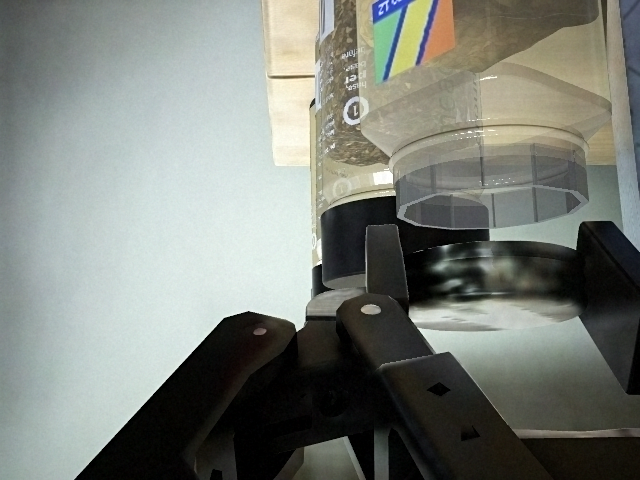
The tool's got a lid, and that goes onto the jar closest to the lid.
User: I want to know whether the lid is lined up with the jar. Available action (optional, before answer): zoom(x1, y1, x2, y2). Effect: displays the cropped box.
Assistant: zoom(310, 80, 640, 410)
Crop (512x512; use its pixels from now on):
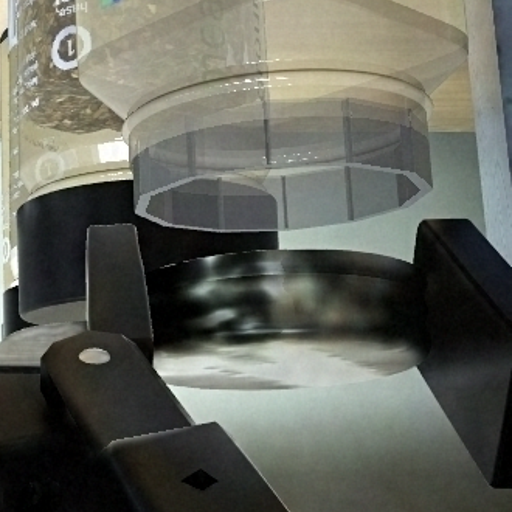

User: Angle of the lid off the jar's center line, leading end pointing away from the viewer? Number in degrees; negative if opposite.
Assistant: +5.1

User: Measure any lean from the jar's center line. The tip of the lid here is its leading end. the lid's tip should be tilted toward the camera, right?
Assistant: yes

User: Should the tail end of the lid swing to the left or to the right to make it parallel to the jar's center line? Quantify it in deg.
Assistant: Left, 0.5°

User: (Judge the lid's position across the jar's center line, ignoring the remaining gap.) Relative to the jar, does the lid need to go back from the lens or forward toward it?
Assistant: Forward toward the lens, 20.9 mm.

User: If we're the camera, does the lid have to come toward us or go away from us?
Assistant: toward us
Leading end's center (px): (270, 289)
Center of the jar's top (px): (277, 201)
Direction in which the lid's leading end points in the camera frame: [0.00, -0.96, 0.28]
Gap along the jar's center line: 8.5 mm
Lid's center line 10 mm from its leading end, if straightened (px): (274, 357)
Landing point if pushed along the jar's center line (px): (267, 234)
